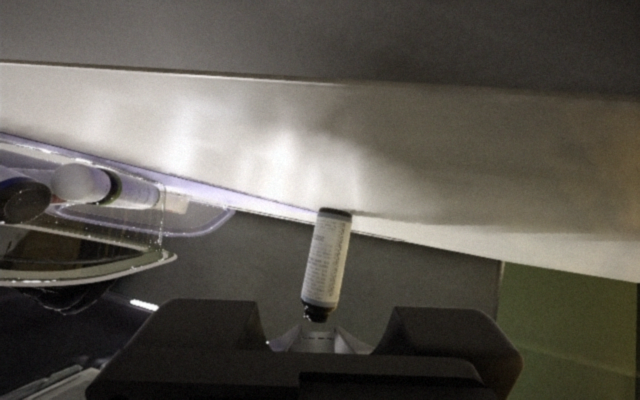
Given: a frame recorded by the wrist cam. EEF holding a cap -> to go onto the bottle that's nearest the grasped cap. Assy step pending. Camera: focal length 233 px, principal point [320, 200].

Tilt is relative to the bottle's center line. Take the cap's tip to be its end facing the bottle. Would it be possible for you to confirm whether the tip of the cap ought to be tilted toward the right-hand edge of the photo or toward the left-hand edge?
It ought to be tilted toward the right-hand edge.
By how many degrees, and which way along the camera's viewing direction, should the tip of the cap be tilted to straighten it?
23° toward the camera
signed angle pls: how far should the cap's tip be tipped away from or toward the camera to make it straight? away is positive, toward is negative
-23°
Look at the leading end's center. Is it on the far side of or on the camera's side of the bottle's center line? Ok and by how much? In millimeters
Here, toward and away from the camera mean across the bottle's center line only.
1.8 mm to the camera's side
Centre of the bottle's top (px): [315, 317]
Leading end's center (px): [318, 332]
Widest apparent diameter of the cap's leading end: 34 px
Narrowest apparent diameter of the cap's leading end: 1 px
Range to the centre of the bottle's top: 16.7 cm
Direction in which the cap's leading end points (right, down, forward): [0.04, -0.86, 0.51]
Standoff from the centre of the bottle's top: 7.6 mm
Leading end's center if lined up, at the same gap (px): [313, 329]
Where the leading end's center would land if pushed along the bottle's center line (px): [320, 319]
